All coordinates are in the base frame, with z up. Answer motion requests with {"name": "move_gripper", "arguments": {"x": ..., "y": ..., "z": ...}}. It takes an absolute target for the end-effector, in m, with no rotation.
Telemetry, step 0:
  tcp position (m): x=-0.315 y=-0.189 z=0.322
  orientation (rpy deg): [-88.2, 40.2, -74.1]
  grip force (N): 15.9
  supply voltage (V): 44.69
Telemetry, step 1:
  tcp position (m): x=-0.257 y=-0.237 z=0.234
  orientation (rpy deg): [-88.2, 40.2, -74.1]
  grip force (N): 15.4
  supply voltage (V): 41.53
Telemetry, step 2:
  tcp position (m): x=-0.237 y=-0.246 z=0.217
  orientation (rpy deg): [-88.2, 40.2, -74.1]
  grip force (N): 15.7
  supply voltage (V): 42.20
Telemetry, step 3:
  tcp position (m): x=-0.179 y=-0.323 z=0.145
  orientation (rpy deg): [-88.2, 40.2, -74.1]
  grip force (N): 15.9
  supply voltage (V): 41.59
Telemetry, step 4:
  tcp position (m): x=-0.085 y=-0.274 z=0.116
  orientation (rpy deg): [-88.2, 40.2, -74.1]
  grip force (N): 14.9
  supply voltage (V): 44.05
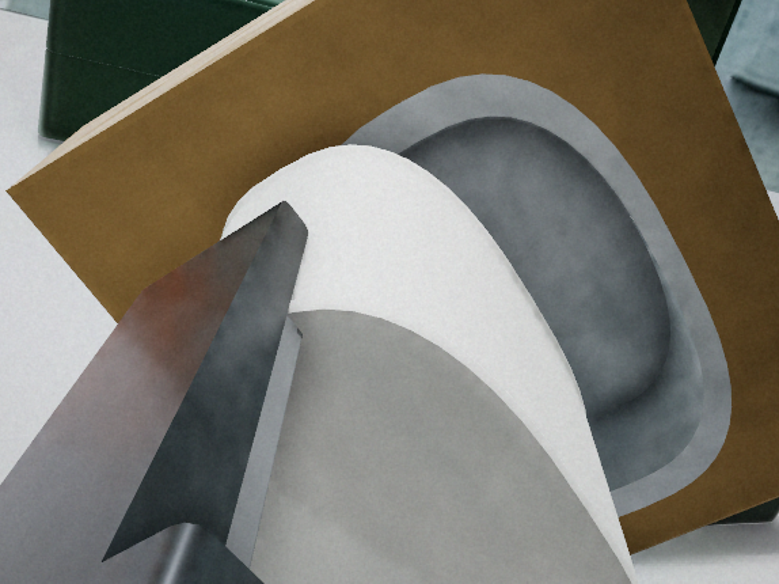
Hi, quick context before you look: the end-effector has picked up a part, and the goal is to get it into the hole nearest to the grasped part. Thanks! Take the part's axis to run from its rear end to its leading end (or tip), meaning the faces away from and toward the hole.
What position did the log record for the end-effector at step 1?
x=-0.257 y=-0.237 z=0.234
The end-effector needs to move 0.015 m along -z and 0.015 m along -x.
{"name": "move_gripper", "arguments": {"x": -0.100, "y": -0.274, "z": 0.101}}
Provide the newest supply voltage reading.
44.05 V
